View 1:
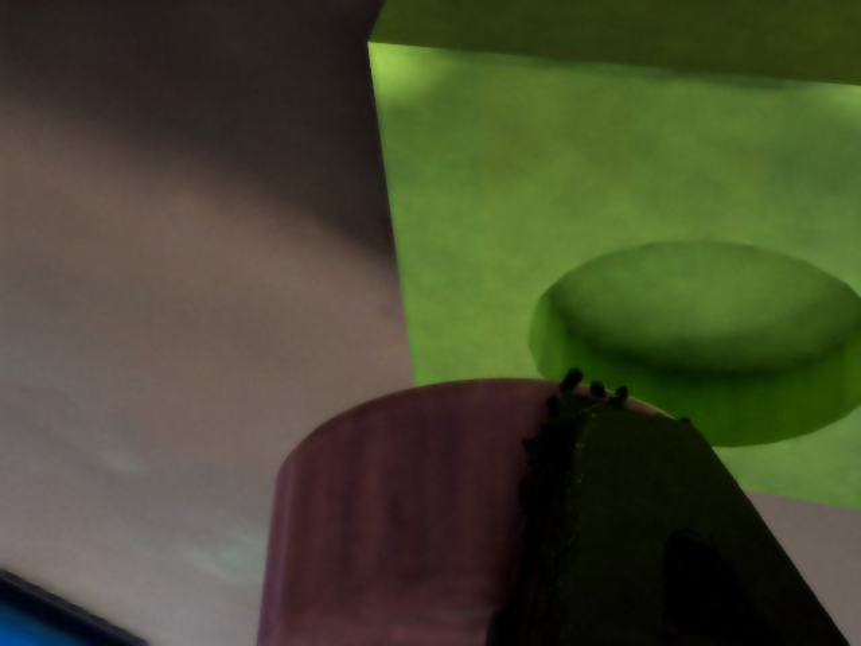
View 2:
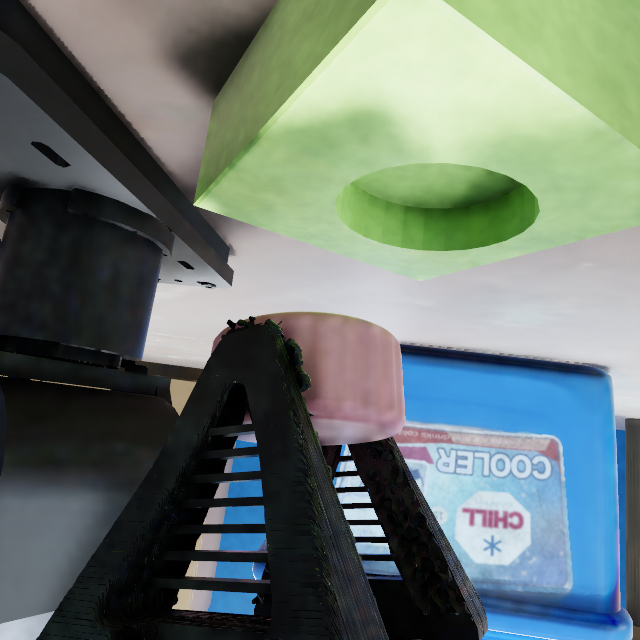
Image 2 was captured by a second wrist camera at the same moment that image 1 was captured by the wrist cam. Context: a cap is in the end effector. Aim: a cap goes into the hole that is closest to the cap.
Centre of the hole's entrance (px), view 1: (697, 357)
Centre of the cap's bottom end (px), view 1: (493, 486)
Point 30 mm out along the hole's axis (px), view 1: (685, 527)
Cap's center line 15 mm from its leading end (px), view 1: (498, 604)
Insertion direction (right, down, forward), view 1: [0.22, -0.78, 0.58]
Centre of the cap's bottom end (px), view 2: (307, 344)
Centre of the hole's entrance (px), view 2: (431, 215)
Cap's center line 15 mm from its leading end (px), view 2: (306, 395)
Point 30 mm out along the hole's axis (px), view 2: (423, 318)
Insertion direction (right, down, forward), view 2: [0.13, -0.97, 0.20]
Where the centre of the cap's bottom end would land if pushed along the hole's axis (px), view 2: (323, 219)
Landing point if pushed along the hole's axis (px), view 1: (541, 253)
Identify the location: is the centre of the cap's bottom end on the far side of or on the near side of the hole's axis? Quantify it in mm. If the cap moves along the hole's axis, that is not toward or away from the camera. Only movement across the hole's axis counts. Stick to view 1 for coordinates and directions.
Near side, 21 mm
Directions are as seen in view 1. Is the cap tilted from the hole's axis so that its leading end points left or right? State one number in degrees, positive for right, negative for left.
-13
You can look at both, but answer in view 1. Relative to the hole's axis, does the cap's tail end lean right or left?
Right
